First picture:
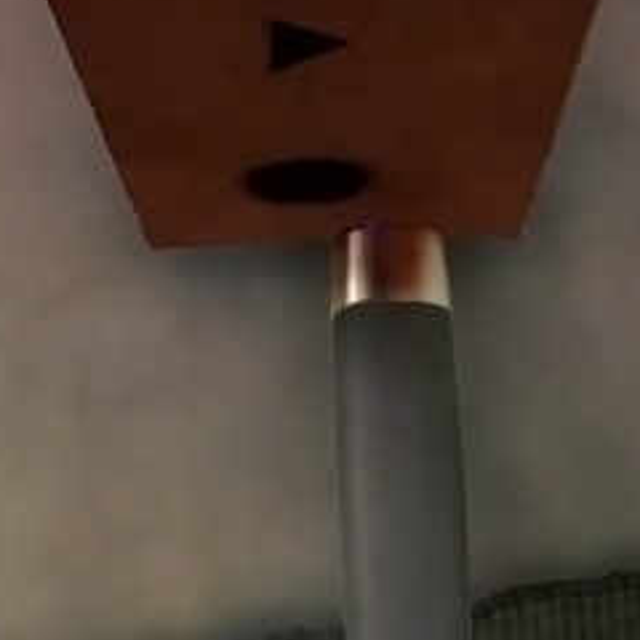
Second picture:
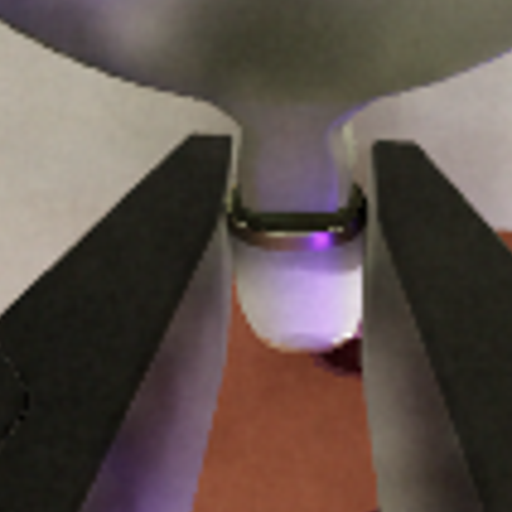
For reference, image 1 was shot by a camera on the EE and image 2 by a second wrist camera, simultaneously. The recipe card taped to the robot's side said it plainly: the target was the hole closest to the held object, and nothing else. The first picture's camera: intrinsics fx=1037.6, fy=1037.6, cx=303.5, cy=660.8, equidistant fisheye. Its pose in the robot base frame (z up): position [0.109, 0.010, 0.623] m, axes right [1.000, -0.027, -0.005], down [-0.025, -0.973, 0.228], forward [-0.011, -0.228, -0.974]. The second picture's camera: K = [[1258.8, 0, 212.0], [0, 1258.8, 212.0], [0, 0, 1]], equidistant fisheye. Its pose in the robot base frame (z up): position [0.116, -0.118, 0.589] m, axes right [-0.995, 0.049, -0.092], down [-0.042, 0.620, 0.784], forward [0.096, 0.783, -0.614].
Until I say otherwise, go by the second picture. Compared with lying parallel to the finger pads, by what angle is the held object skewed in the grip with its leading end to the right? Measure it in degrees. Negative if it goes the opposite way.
1
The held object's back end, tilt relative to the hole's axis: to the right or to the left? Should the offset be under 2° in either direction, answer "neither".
neither
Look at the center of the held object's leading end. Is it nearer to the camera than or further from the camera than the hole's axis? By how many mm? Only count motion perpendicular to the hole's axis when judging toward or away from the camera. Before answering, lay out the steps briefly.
The second picture: leading end at (304, 321), hole at (370, 336)
The first picture: leading end at (386, 240), hole at (307, 182)
Let g be the gap along the axis, d the offset away from the second picture's camera, and s the offset to the right in the second picture
s ≈ -9.9 mm
In the second picture it looks 0.5 mm out along the axis: 0.27 g + 0.96 d + 0.09 s = 0.5
In the first picture it looks 7.7 mm out along the axis: 0.86 g + 0.51 d - 0.02 s = 7.7
Solving: g = 9.4 mm, d = -1.2 mm
Final answer: nearer, 1.2 mm
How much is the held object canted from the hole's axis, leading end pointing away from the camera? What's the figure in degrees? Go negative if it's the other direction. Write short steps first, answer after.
Leading end at (304, 321)
50 mm back along its center line: (301, 255)
If it were straight, that would be at (301, 191)
The difference has a component of 61.9 px nearer to the camera
At about 8.83 px/mm, that's 61.9 / 8.83 = 7.0 mm
Its back end leans asin(7.0 / 50) = 8° that way, so its leading end points further from the camera
Final answer: 8
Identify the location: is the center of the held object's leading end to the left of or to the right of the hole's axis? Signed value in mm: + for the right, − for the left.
-9.9
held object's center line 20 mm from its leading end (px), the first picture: (394, 374)
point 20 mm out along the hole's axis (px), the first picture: (311, 317)
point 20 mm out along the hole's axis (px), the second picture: (376, 297)
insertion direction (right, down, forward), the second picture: [0.07, 0.36, 0.93]
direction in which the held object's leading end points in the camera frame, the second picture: [0.08, 0.23, 0.97]
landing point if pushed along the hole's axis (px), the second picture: (304, 339)
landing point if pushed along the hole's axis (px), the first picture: (382, 178)
